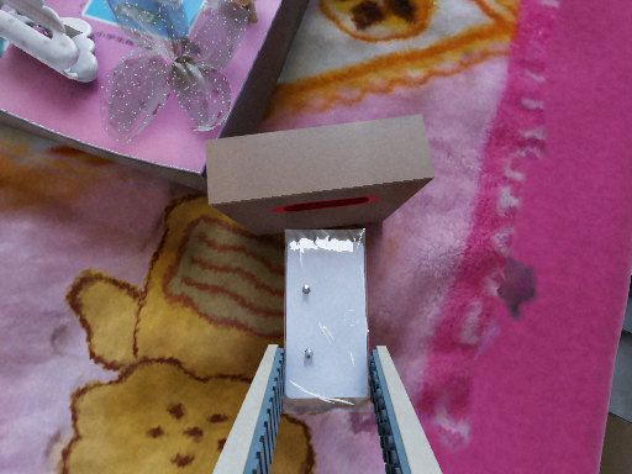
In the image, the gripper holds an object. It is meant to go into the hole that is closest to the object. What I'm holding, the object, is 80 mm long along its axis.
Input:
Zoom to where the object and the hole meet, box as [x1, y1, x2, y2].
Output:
[150, 110, 470, 430]
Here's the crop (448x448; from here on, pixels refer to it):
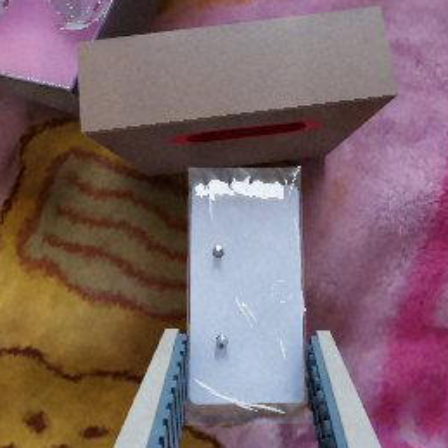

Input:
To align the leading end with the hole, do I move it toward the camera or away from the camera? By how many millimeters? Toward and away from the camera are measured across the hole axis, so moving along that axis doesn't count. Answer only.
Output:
Toward, 2 mm

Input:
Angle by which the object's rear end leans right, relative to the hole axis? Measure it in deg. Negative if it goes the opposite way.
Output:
-7

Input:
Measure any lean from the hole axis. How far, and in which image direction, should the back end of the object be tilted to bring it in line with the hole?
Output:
7° to the right

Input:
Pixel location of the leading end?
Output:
(244, 166)

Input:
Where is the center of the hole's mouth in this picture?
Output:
(246, 132)

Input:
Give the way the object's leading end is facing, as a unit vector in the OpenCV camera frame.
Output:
[0.00, -0.99, 0.14]

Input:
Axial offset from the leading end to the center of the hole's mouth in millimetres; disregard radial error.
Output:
11 mm

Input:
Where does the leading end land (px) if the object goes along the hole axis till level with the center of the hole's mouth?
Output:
(240, 134)
